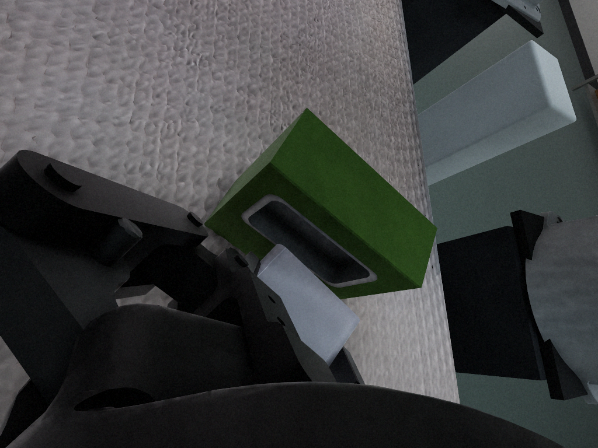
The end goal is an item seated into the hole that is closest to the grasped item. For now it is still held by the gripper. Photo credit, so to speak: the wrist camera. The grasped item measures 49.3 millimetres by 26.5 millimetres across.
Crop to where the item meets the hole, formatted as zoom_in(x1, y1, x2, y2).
zoom_in(190, 150, 420, 380)
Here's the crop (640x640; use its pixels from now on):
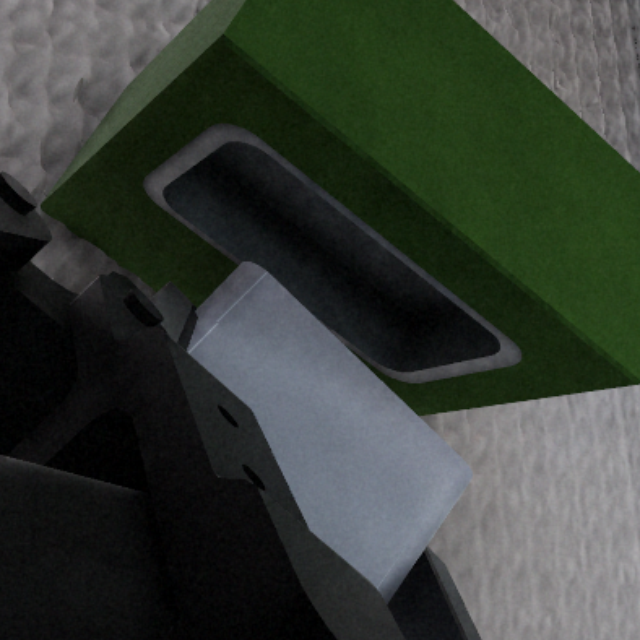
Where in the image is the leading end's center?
(334, 382)
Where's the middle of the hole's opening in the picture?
(327, 270)
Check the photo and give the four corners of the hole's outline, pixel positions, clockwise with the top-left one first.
(153, 195), (240, 132), (514, 350), (394, 375)
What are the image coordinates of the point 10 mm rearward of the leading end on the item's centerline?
(297, 427)
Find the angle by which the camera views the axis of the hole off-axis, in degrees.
62.2°
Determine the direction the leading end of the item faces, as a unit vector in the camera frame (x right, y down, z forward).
[0.61, -0.63, 0.49]
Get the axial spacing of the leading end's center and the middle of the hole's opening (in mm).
9.1 mm
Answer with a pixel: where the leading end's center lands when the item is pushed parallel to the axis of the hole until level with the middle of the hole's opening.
(355, 337)
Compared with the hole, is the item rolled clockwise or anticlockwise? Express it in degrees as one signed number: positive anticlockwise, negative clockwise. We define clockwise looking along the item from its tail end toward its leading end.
11.7
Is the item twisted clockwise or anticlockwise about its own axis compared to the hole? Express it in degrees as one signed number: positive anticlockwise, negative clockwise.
11.7
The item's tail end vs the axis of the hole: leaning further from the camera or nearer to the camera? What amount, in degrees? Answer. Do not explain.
nearer, 0.9°
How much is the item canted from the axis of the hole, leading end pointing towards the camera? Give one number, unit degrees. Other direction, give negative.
-0.9
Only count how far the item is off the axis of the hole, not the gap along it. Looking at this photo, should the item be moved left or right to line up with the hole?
It should be moved left.
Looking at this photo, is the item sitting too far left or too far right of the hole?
It's sitting too far right.
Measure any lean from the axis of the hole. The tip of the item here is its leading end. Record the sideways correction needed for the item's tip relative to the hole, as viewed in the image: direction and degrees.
Left, 13.6°
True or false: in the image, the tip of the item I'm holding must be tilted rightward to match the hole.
False
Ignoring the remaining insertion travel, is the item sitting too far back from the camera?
Yes.
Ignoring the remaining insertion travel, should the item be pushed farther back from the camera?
No.
